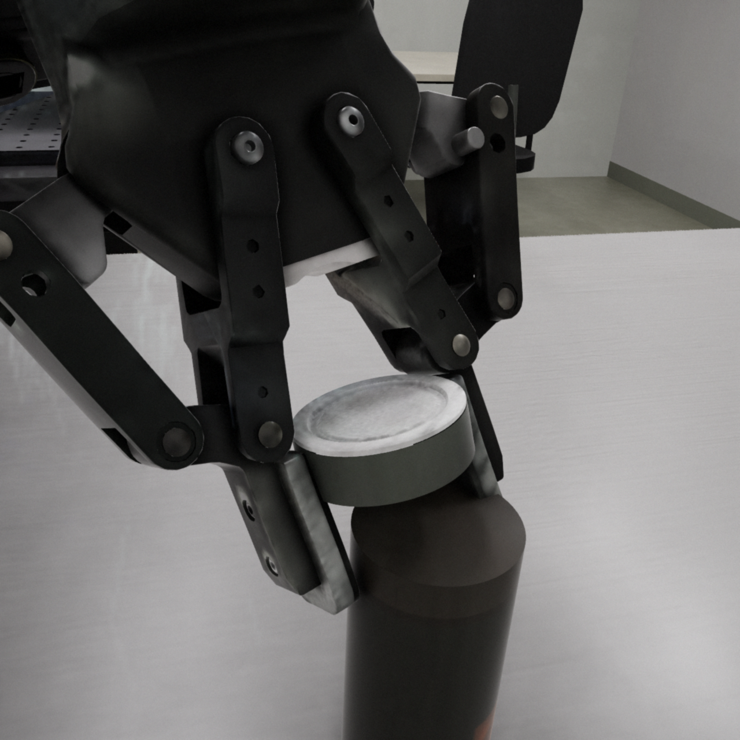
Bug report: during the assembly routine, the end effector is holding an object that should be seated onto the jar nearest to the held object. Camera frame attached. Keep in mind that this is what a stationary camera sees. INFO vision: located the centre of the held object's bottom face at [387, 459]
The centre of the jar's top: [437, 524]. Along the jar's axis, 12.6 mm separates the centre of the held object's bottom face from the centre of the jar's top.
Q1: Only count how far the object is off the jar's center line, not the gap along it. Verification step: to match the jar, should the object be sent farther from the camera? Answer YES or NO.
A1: NO
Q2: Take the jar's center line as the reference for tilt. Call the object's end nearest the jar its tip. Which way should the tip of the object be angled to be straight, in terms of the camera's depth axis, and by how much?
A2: Away from the camera, 6°
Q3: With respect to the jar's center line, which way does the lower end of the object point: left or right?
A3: Right
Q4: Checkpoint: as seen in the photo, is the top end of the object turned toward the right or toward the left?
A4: left
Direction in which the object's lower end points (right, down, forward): [0.19, 0.92, 0.34]
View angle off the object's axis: 63 degrees
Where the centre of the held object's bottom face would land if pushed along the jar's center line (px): [384, 503]
